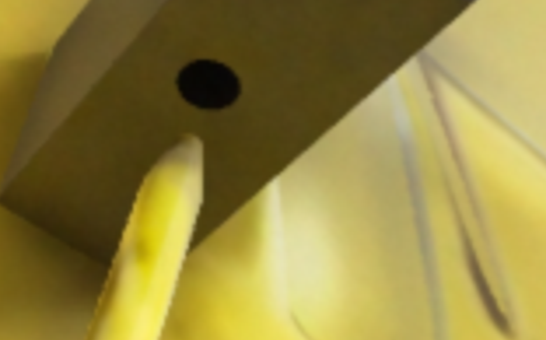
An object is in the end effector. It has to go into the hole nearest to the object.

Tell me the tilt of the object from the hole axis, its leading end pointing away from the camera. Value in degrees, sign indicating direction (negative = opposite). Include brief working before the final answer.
Leading end at (187, 145)
30 mm back along its center line: (140, 282)
If it were straight, that would be at (138, 313)
The difference has a component of 27.8 px towards the camera
At about 5.24 px/mm, that's 27.8 / 5.24 = 5.3 mm
Its back end leans asin(5.3 / 30) = 10° that way, so its leading end points away from the camera
Final answer: 10
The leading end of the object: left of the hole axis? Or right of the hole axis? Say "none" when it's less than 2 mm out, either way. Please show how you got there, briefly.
Leading end at (187, 145), hole at (208, 85)
Gap along the axis ≈ 13.0 mm
Pushed straight in, it lands at (206, 81)
Its miss has a component of 2.8 px left
Scale that way ≈ 7.2 px/mm
Offset = 2.8 / 7.2 = 0.4 mm
Final answer: none
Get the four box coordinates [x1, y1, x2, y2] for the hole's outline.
[176, 59, 241, 110]
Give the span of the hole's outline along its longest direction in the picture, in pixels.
65 px
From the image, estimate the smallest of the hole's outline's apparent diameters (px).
50 px
